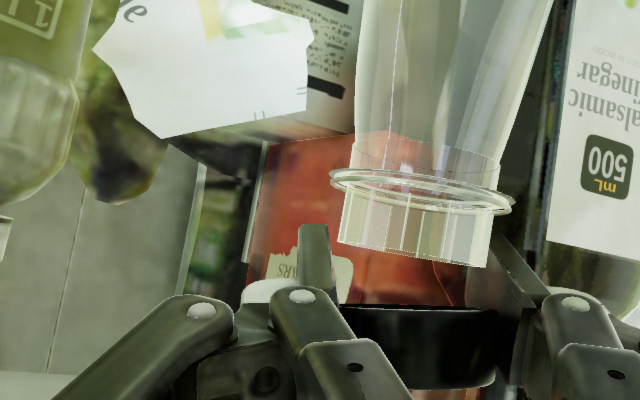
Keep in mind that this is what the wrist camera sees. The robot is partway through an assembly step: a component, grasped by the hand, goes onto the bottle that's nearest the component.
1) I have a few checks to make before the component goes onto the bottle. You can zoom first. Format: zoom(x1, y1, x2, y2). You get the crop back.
zoom(270, 120, 550, 400)
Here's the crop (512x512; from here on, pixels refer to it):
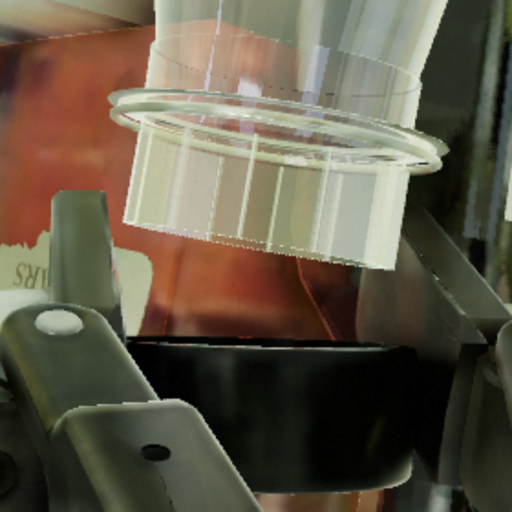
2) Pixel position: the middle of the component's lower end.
(250,340)
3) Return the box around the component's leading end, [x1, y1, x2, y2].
[91, 333, 415, 349]
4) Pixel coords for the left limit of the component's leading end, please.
(91,335)
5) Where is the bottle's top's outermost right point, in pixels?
(391,269)
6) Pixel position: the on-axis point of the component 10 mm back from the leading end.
(249,421)
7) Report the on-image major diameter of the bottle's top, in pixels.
272 px
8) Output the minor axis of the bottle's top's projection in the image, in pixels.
10 px
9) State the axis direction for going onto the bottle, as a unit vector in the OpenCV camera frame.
[0.18, -0.98, 0.09]
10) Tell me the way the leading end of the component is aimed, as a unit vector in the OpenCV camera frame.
[0.03, -0.99, 0.12]
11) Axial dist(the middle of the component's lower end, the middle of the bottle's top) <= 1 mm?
No
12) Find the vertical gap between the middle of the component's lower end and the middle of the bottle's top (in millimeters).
12 mm
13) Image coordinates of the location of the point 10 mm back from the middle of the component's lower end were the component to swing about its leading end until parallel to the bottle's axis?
(237,419)
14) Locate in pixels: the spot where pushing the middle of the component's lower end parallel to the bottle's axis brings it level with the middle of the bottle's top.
(266,247)
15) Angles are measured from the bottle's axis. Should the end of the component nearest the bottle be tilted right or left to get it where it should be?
right
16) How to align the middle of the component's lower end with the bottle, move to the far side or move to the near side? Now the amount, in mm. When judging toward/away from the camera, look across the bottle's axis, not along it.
Unclear from this view: probably between 18 mm to the near side and 13 mm to the far side. A closer look or another angle would help.
